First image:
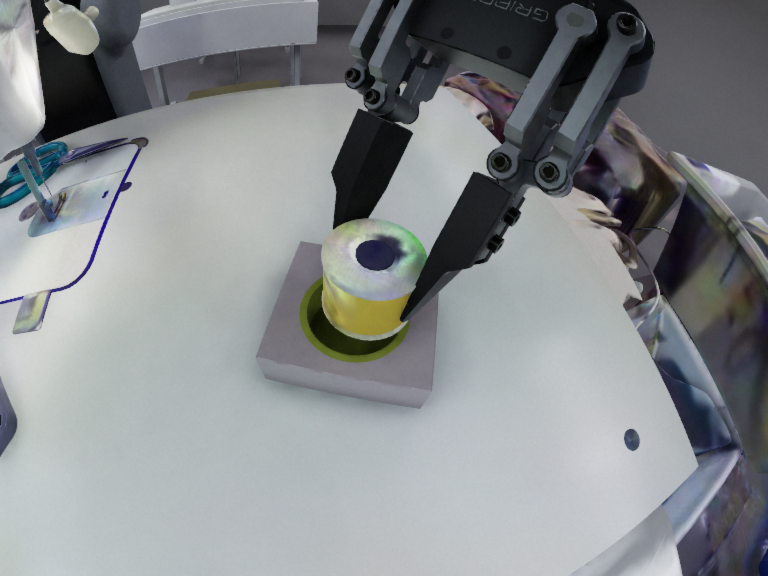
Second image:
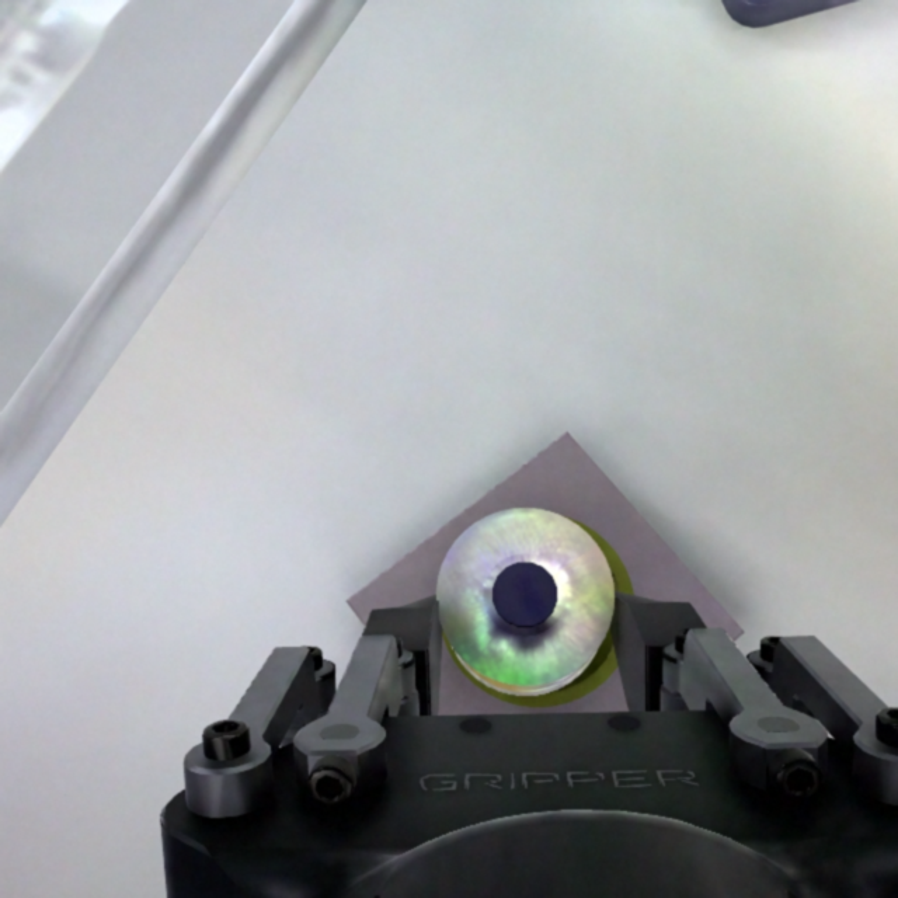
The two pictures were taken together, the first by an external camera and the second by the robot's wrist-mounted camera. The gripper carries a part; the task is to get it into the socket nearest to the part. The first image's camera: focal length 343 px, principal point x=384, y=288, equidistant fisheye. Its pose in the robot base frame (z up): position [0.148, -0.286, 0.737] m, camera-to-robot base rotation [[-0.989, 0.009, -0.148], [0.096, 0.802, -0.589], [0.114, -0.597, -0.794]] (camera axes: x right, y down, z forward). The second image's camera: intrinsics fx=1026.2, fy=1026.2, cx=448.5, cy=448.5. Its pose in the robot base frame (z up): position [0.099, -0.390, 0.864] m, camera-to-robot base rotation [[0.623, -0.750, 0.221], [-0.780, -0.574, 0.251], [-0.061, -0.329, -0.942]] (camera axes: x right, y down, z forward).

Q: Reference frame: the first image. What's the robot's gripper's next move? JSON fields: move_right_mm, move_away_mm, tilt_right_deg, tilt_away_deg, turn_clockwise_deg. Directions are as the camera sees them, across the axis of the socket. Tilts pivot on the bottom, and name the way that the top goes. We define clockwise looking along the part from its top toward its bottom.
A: {"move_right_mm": -4.6, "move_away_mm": -0.5, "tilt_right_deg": -1, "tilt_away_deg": -1, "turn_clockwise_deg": 0}
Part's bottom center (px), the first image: x=367, y=300
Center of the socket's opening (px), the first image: x=355, y=311
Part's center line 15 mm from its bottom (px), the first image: x=371, y=277
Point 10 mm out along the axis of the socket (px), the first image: x=356, y=298
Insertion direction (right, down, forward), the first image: [-0.11, 0.60, 0.79]
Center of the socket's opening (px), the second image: x=536, y=606
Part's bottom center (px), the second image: x=524, y=614
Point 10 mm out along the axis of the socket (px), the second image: x=537, y=598
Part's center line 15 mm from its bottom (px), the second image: x=524, y=604
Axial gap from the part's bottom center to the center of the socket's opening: 8.5 mm
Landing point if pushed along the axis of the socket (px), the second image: x=524, y=621
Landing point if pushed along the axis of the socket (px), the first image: x=365, y=311
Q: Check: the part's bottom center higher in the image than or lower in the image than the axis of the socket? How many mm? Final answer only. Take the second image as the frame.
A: 3.5 mm lower
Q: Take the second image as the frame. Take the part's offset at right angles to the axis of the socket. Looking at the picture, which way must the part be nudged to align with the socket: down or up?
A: Up
